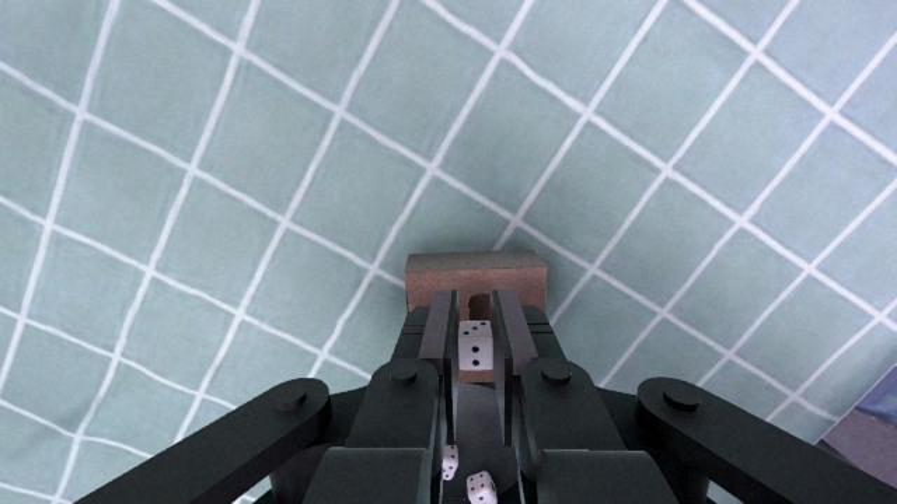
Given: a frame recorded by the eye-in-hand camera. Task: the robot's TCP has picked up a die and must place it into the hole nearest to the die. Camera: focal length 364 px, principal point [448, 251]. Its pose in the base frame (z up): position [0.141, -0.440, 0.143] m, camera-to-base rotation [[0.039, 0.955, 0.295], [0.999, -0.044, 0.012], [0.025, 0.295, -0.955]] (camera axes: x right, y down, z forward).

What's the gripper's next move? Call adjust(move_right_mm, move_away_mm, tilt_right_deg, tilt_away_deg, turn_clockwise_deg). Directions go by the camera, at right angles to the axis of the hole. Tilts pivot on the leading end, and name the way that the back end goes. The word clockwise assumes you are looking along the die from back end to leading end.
adjust(7.3, 5.0, 5, -1, 1)

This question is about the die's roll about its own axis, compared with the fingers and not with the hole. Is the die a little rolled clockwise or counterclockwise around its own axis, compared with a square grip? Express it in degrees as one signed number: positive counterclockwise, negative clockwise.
1

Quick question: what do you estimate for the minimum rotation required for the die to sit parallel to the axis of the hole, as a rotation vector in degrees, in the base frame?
[-5, -2, 0]

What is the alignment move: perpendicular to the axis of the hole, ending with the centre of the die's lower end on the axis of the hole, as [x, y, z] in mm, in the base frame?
[3.4, 8.2, 0.0]

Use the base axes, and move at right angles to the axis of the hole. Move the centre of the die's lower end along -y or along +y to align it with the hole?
+y

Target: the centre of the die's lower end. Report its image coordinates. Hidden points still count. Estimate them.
[475, 334]

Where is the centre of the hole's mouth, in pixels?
[492, 315]

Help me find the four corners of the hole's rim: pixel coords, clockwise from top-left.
[468, 294], [516, 292], [515, 334], [469, 337]

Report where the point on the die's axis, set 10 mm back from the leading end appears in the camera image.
[475, 353]

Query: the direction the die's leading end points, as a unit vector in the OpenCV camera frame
[0.05, -0.32, 0.94]

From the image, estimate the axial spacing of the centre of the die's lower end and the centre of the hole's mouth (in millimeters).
19 mm

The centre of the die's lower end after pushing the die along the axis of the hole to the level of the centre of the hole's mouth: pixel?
[470, 307]
